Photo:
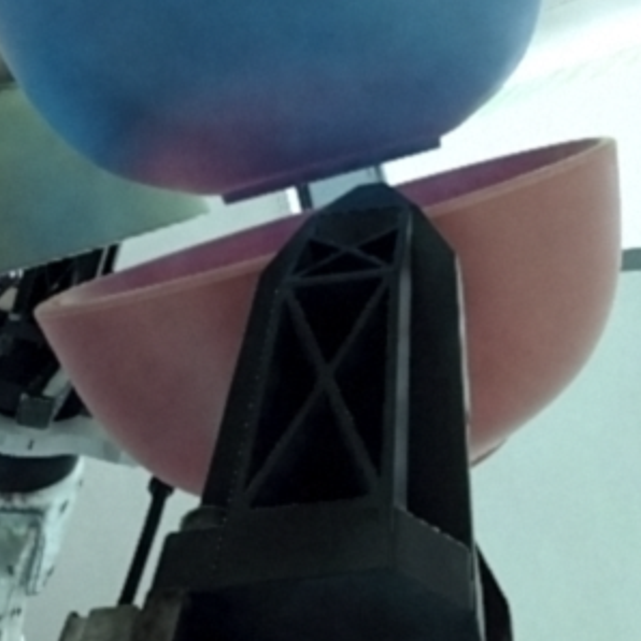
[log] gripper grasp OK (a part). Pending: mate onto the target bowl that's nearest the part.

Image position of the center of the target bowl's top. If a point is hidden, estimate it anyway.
(335,176)
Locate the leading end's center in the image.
(339,211)
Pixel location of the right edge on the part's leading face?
(600,134)
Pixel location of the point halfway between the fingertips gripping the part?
(395,349)
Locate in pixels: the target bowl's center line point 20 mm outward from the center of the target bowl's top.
(356,257)
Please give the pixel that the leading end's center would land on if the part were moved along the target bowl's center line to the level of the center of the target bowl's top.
(331,177)
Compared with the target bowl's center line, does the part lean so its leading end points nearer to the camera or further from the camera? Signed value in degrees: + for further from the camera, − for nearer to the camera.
-1
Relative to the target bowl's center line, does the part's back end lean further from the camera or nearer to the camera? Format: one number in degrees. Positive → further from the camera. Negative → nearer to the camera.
1
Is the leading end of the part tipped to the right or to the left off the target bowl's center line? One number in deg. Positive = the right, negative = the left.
-1
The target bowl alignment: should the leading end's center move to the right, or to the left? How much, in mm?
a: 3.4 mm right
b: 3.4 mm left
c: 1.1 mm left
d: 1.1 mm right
d
